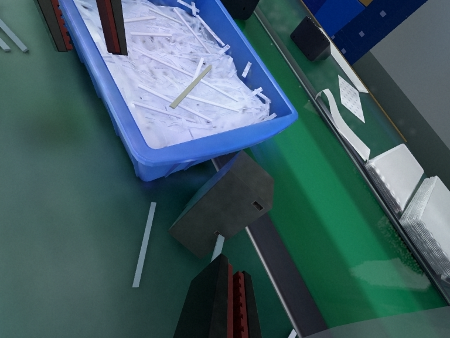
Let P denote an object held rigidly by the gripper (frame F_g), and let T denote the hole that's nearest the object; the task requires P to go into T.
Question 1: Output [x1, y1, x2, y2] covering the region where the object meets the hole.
[180, 190, 280, 290]
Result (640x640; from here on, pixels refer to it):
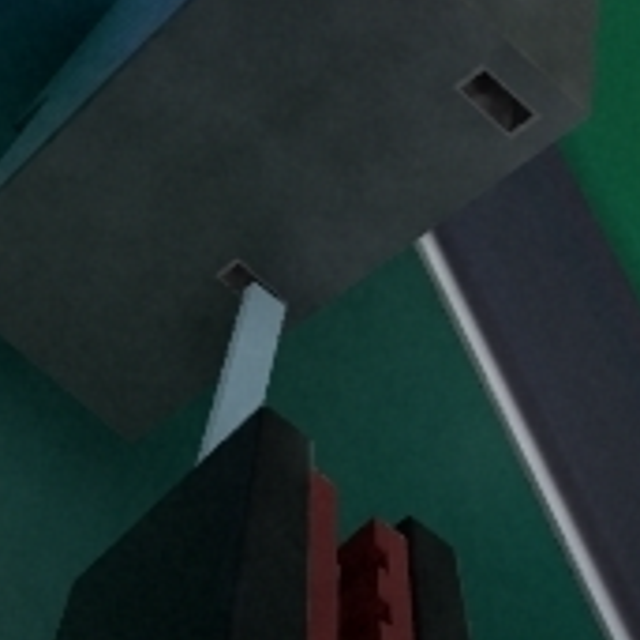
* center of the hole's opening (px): [251, 288]
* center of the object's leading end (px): [265, 297]
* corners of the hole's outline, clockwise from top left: [220, 277], [238, 262], [282, 300], [264, 314]
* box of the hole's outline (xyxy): [220, 262, 282, 314]
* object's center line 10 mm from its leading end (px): [244, 378]
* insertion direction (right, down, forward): [0.26, -0.40, 0.88]
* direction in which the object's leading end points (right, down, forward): [0.18, -0.44, 0.88]
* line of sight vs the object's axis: 48.0°
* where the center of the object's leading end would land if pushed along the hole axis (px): [266, 295]

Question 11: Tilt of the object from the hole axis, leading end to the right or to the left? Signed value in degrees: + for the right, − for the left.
-5.2

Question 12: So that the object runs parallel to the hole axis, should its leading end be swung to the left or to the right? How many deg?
right, 5.2°

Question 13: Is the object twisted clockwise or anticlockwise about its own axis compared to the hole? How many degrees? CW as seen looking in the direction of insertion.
Unclear from this view: probably between 10.0° clockwise and 19.0° anticlockwise. I'd look again from closer, or from another side.
